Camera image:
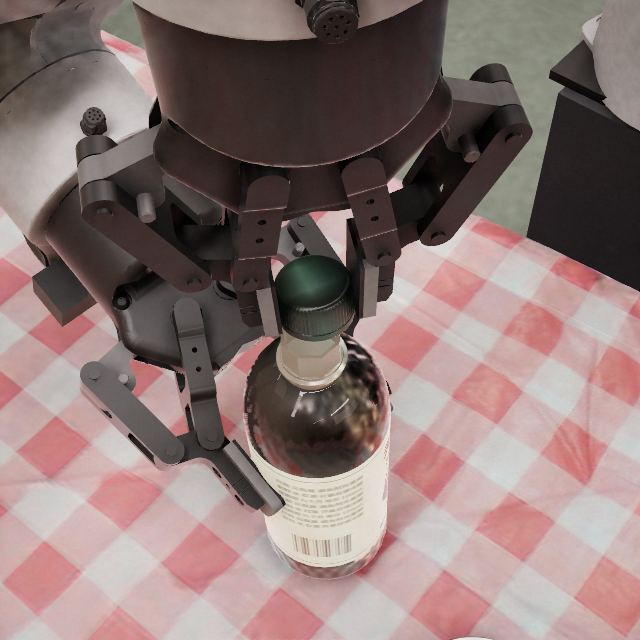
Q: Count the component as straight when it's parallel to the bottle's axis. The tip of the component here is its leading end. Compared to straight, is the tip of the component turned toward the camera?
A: Yes

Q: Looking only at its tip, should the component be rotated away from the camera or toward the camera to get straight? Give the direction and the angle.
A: Away from the camera, 5°

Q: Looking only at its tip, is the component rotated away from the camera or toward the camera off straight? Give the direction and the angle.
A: Toward the camera, 5°

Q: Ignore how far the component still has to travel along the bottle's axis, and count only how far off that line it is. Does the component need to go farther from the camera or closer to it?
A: Closer to the camera, by 4.5 mm.

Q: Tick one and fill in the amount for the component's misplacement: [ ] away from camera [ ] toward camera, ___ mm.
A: Away from camera, 4.5 mm

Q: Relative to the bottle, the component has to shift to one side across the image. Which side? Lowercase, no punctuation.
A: left
